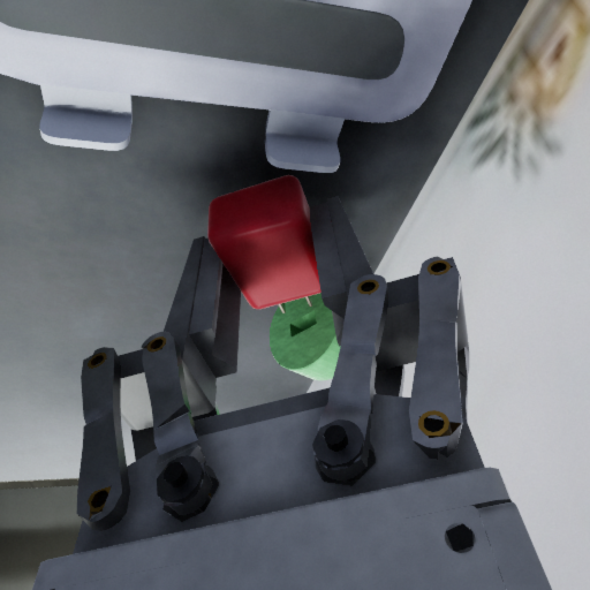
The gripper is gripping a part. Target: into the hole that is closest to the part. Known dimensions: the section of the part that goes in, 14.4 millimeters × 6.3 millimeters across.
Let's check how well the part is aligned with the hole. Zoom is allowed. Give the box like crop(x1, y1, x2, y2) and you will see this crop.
crop(140, 160, 350, 370)
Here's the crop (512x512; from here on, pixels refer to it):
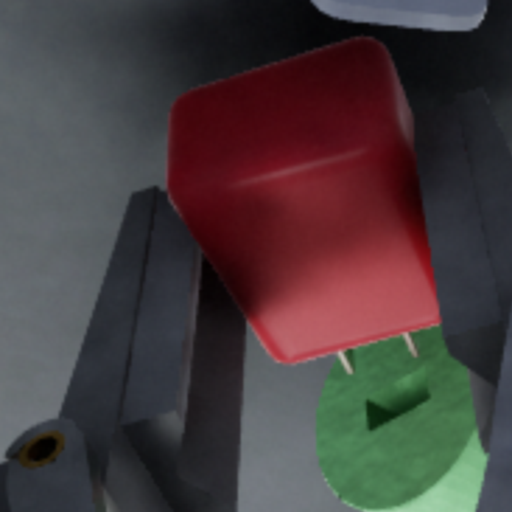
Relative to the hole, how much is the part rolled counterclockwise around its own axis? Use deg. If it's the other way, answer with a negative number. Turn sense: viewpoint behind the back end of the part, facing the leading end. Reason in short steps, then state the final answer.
Across its leading end, its midline runs from [346, 362] to [420, 343]
Matched to the hole, that would run from [346, 361] to [420, 344]
So it's rolled about 2° counterclockwise
Final answer: 2
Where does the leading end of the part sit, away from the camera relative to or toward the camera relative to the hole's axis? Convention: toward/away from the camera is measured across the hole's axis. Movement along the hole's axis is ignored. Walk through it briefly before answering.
Leading end at [383, 353], hole at [396, 399]
Gap along the axis ≈ 11.2 mm
Pushed straight in, it lands at [421, 373]
Its miss has a component of 10.5 px toward the camera
Scale that way ≈ 3.6 px/mm
Offset = 10.5 / 3.6 = 2.9 mm
Final answer: toward
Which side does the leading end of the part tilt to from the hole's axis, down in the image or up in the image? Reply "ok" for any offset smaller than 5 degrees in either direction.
down
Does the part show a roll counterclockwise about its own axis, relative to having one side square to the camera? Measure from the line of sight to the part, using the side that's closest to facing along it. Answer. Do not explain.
no
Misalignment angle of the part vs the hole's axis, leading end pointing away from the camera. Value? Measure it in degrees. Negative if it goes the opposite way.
15
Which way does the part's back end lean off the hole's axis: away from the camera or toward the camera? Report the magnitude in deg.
toward, 15 degrees
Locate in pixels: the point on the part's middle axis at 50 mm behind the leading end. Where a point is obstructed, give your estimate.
[290, 171]
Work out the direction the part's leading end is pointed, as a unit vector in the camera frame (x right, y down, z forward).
[0.29, 0.57, 0.77]
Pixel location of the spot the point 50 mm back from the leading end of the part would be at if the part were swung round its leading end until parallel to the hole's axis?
[176, 241]
